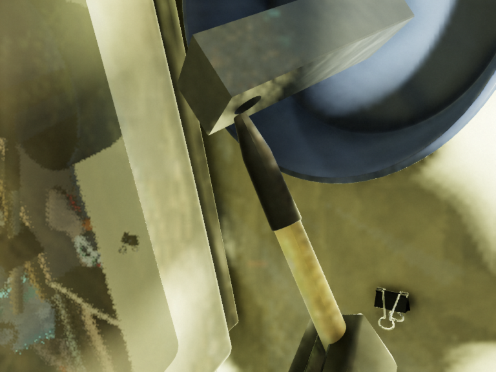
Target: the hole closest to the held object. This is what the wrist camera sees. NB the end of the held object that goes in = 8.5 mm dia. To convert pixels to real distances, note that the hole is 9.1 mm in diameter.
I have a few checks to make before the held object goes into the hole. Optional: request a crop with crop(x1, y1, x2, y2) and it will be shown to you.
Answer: crop(160, 70, 310, 220)
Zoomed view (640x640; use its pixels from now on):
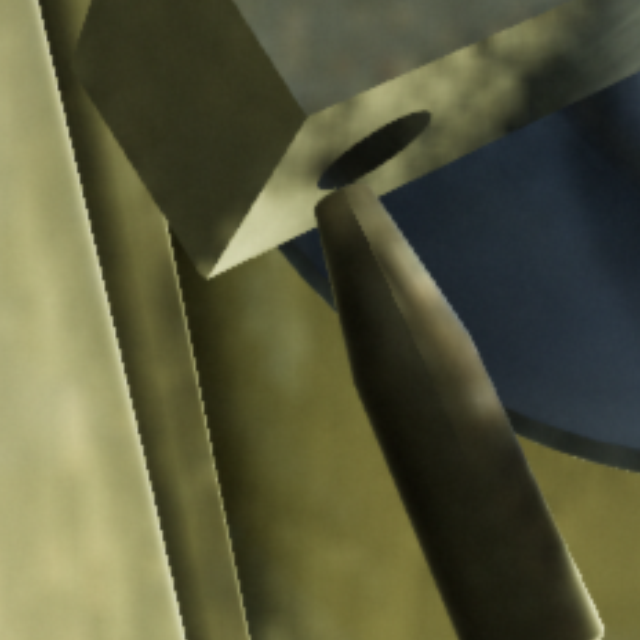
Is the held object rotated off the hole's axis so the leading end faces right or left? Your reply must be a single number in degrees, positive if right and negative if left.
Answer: 9
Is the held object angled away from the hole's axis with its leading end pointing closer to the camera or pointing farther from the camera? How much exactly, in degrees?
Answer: 2° farther
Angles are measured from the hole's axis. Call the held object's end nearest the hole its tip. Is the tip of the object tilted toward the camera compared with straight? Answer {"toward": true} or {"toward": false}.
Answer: {"toward": false}
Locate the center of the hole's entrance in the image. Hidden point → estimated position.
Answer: (374, 151)
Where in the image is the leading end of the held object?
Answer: (340, 195)
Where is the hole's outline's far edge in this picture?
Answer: (381, 165)
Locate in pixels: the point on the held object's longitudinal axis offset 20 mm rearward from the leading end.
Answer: (458, 467)
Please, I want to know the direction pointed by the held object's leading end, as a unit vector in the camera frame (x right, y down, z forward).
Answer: [-0.39, -0.92, 0.07]
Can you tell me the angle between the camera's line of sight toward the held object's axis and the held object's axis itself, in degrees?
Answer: 75
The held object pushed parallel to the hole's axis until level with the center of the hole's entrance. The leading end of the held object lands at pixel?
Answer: (328, 176)
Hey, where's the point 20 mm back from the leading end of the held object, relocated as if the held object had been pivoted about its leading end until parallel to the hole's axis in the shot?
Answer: (499, 446)
